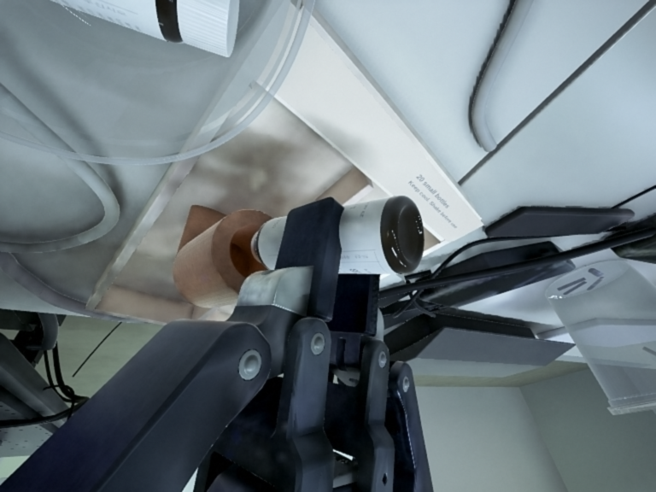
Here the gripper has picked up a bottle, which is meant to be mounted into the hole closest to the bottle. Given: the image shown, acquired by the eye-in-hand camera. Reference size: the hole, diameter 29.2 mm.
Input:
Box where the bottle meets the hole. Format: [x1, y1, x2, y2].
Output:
[140, 10, 480, 350]
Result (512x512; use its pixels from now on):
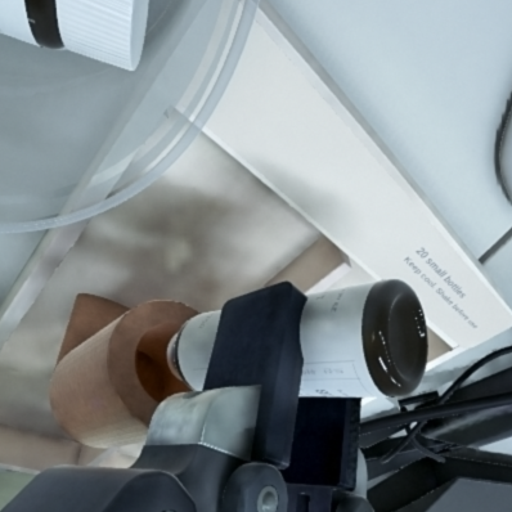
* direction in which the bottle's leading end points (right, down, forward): [-0.77, 0.05, 0.64]
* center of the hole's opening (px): (177, 364)
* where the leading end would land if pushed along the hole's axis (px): (167, 365)
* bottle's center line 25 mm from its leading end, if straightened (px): (239, 334)
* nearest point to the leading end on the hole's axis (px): (198, 355)
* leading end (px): (189, 356)
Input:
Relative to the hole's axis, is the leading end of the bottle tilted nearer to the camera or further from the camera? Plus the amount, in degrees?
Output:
1.2° nearer
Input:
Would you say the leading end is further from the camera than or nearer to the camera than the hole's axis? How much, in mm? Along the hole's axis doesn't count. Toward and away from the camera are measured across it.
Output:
3.2 mm nearer
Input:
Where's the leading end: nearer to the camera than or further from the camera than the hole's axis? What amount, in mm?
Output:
3.2 mm nearer
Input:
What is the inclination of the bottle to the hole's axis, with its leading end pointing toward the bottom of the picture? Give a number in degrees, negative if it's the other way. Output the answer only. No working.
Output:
-11.2
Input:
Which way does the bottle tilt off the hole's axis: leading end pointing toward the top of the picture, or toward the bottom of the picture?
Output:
up
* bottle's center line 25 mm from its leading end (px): (247, 351)
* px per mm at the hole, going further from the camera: 2.6
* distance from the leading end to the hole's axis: 3.4 mm
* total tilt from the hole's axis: 11.3°
